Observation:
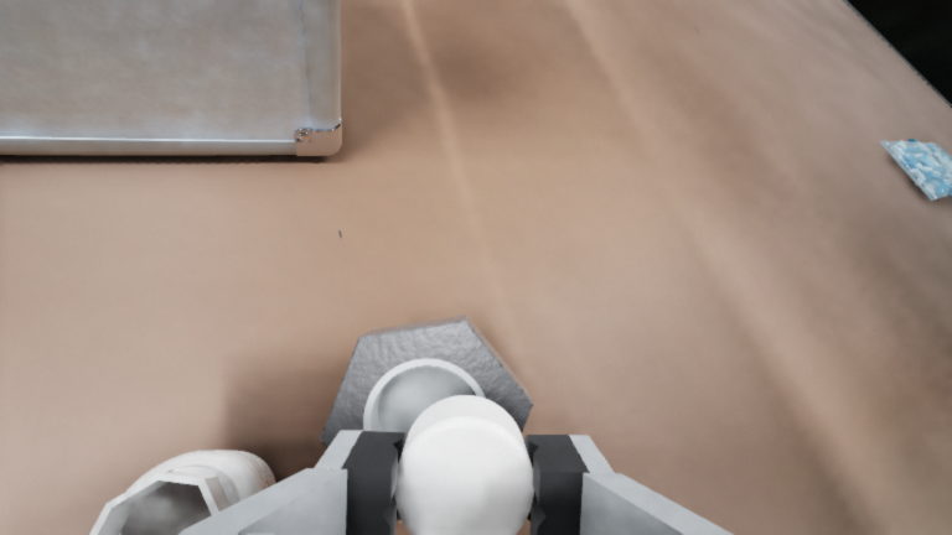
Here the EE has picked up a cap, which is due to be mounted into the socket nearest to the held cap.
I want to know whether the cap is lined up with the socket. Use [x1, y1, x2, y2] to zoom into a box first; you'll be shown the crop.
[280, 225, 590, 535]
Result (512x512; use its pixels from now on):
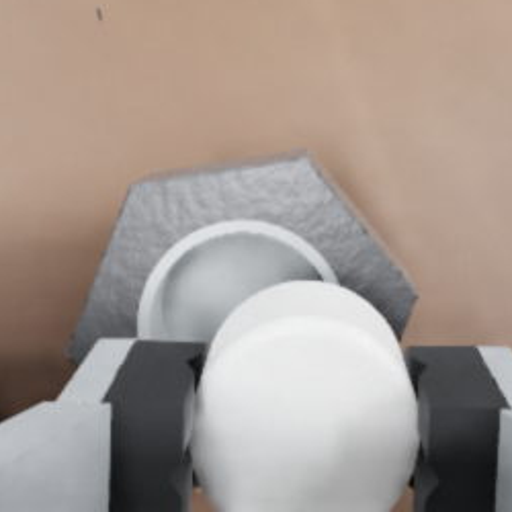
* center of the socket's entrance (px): [242, 324]
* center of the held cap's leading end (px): [305, 378]
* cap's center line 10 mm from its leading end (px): [305, 418]
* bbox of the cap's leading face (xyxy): [205, 279, 403, 476]
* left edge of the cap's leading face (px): [206, 364]
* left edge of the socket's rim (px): [150, 311]
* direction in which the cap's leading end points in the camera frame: [-0.03, -0.01, 1.00]
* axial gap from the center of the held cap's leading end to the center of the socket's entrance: 18.5 mm
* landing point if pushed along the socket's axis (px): [306, 325]
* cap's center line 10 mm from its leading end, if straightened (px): [303, 417]
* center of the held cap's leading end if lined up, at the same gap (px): [227, 377]

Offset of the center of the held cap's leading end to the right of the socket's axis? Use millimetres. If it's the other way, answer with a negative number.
11.4

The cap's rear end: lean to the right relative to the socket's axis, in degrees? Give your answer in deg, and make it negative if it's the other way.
1

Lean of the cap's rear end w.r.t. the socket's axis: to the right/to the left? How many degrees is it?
right, 1 degree
